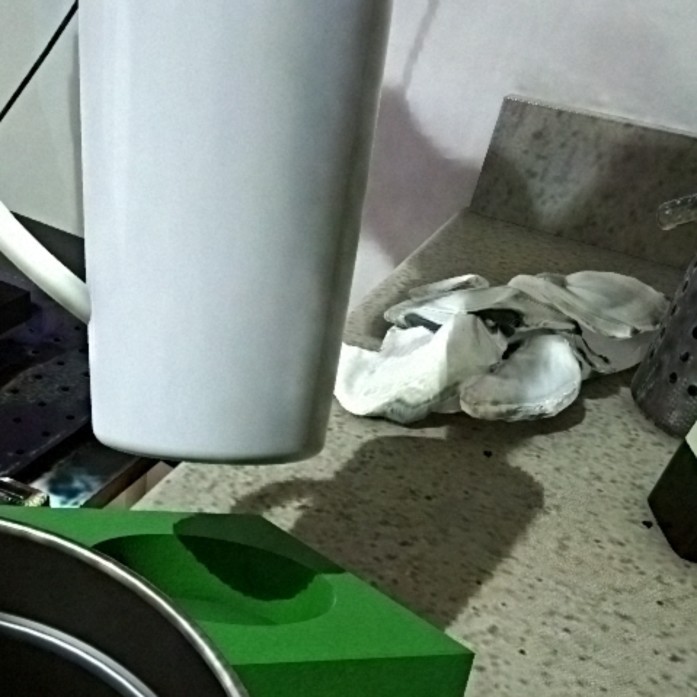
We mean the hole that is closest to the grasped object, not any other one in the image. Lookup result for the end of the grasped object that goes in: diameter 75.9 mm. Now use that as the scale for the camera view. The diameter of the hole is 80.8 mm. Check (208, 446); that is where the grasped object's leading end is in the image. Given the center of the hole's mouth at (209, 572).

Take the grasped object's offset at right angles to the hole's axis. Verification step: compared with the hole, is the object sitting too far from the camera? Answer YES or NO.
YES
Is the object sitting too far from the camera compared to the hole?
Yes
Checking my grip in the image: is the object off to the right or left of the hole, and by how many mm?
Left, 6.0 mm
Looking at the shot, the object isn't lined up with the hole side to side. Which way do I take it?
Right
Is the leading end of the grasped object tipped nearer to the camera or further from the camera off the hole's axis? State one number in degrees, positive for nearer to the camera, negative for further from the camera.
0.6
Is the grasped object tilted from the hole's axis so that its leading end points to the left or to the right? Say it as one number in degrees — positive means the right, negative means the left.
4.3
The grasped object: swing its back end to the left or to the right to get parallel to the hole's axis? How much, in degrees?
4.3 degrees right
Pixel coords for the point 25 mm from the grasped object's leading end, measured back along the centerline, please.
(213, 363)
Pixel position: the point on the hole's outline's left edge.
(81, 554)
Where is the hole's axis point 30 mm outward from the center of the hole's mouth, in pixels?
(223, 479)
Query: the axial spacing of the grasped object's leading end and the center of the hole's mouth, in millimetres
37.2
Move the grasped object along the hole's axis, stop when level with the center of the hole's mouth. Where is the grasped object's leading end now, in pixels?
(192, 558)
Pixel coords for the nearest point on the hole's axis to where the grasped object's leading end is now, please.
(226, 455)
